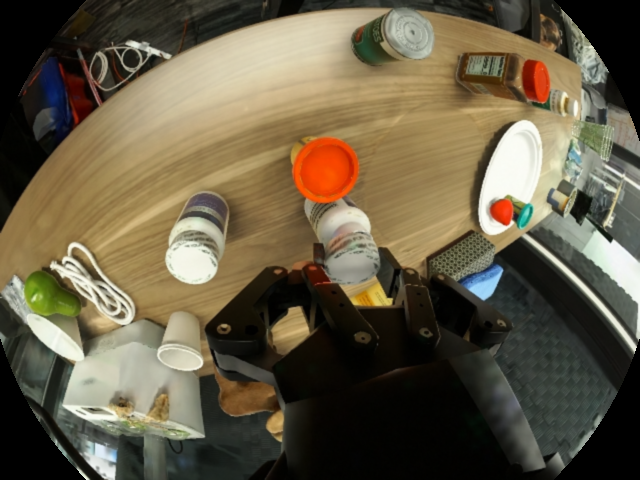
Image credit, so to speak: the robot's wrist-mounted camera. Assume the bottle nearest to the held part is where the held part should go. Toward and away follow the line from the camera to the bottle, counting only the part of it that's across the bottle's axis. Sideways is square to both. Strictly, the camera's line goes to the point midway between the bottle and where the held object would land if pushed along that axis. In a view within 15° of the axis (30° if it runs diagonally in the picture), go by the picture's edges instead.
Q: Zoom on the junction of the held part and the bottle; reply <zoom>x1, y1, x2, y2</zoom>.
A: <zoom>300, 190, 400, 290</zoom>
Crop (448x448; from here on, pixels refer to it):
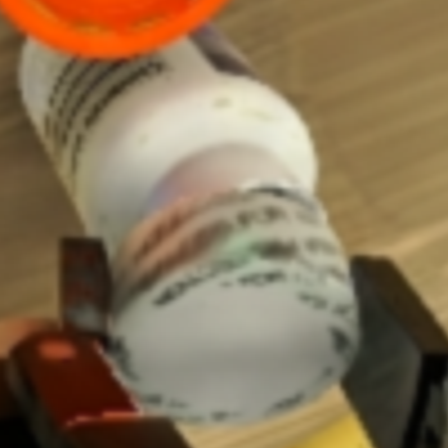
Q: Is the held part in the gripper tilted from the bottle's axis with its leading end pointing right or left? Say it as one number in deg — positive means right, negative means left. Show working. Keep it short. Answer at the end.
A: Leading end at (226, 275)
10 mm back along its center line: (232, 320)
If it were straight, that would be at (249, 312)
The difference has a component of 19.0 px left
At about 6.41 px/mm, that's 19.0 / 6.41 = 3.0 mm
Its back end leans asin(3.0 / 10) = 17° that way, so its leading end points right
Answer: 17
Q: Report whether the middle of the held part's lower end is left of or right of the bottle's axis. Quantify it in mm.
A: Left, 4.6 mm
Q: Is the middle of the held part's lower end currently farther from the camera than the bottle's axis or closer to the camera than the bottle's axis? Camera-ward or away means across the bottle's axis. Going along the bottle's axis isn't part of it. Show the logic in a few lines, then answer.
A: Leading end at (226, 275), bottle at (248, 258)
Gap along the axis ≈ 7.0 mm
Pushed straight on, it lands at (210, 251)
Its miss has a component of 27.0 px closer to the camera
Scale that way ≈ 4.34 px/mm
Offset = 27.0 / 4.34 = 6.2 mm
Answer: Closer
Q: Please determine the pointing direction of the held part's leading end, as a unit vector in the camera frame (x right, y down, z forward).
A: [0.00, -0.67, 0.74]
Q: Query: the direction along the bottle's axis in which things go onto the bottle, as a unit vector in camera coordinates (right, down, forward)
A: [-0.27, -0.54, 0.80]
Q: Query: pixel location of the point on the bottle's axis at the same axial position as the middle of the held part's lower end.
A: (264, 282)
